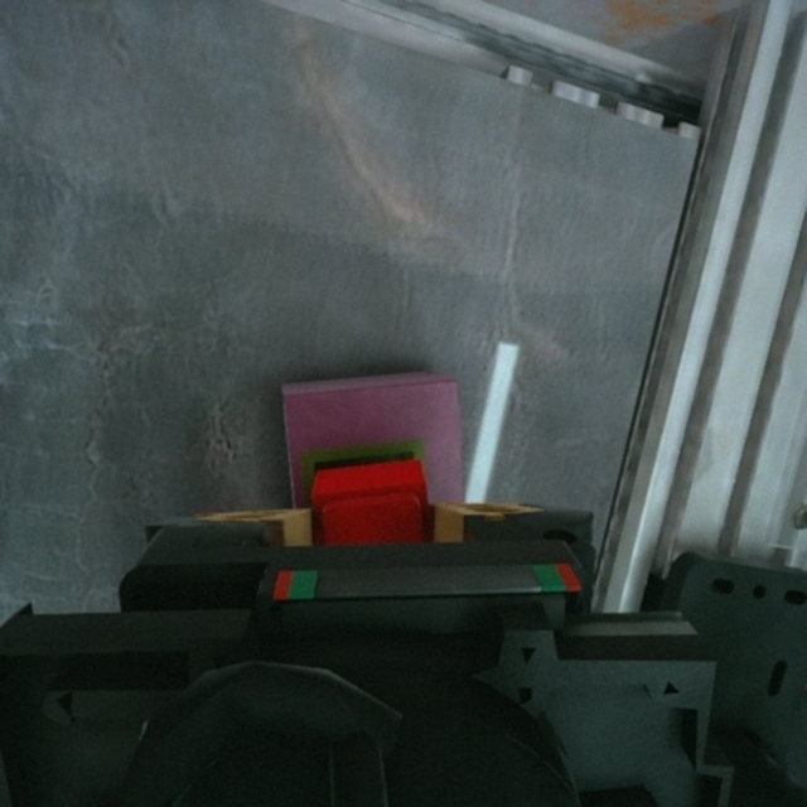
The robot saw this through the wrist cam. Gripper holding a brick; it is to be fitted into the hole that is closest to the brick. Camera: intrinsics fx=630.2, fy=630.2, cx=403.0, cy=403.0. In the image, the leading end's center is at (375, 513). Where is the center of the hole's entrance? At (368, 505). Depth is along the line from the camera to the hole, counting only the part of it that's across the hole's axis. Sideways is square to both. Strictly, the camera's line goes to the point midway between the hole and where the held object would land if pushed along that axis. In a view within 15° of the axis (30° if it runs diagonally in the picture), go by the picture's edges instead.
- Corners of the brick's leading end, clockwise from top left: (317, 470), (421, 459), (430, 553), (330, 565)
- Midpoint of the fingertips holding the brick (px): (374, 512)
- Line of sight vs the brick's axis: 24 deg
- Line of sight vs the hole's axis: 19 deg
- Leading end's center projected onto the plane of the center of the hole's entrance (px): (370, 504)
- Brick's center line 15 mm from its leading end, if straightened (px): (383, 528)
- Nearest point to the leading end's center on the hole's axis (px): (372, 514)
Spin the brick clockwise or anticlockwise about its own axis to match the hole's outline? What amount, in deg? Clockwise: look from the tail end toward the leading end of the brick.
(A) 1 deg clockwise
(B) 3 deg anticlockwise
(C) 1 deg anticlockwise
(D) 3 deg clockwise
D
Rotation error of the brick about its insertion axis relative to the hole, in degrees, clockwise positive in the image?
-3
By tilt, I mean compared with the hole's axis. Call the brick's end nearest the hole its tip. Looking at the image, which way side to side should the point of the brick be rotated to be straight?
Left
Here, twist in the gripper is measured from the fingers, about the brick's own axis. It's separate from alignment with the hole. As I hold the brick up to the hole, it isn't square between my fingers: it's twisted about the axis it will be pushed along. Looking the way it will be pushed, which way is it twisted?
Counterclockwise
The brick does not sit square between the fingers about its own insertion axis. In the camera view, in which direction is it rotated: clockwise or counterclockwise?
Counterclockwise
